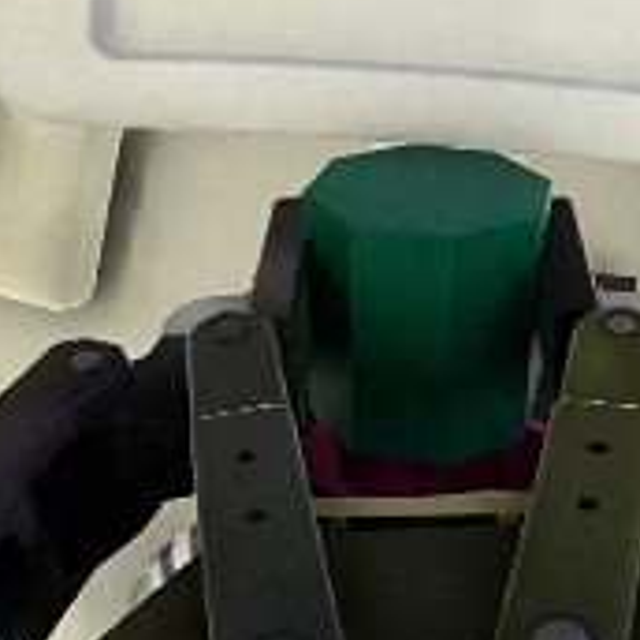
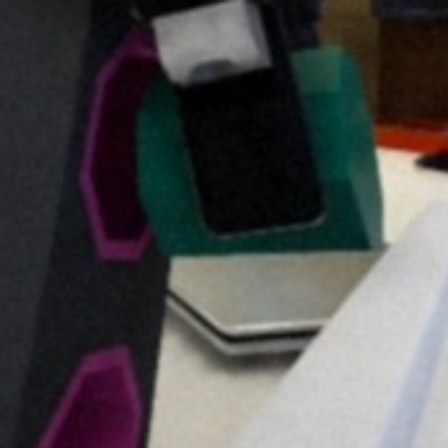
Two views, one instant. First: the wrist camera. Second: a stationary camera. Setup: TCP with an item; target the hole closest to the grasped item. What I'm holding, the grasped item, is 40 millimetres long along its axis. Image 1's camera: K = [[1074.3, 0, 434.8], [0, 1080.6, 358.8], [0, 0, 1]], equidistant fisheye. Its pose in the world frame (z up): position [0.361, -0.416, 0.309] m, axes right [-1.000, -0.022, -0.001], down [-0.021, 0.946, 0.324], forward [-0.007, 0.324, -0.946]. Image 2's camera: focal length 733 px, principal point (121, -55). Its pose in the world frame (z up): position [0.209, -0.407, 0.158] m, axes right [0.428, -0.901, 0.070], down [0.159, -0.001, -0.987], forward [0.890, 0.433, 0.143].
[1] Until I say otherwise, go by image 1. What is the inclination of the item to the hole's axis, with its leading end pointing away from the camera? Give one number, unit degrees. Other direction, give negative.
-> 12
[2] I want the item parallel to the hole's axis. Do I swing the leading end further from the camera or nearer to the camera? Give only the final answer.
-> nearer
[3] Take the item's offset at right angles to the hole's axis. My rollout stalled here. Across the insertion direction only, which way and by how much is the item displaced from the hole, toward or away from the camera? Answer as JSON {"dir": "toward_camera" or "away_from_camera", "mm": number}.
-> {"dir": "away_from_camera", "mm": 3.9}
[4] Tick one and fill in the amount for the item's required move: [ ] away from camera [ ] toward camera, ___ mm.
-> Toward camera, 3.9 mm
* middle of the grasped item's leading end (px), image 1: (425, 399)
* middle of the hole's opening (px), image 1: (435, 450)
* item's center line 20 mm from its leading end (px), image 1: (427, 297)
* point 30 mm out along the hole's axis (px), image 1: (440, 281)
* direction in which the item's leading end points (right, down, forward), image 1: [-0.02, 0.86, 0.51]
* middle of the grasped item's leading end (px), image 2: (173, 163)
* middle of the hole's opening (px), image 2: (137, 141)
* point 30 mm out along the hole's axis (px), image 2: (273, 159)
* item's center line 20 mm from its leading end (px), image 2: (263, 156)
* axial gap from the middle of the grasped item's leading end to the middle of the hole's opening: 7.8 mm
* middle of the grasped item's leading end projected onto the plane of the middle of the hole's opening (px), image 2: (140, 159)
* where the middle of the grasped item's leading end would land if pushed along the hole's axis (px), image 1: (424, 440)
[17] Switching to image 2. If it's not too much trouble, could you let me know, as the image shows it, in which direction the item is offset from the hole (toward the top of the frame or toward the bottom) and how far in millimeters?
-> Toward the bottom of the frame, 3.6 mm
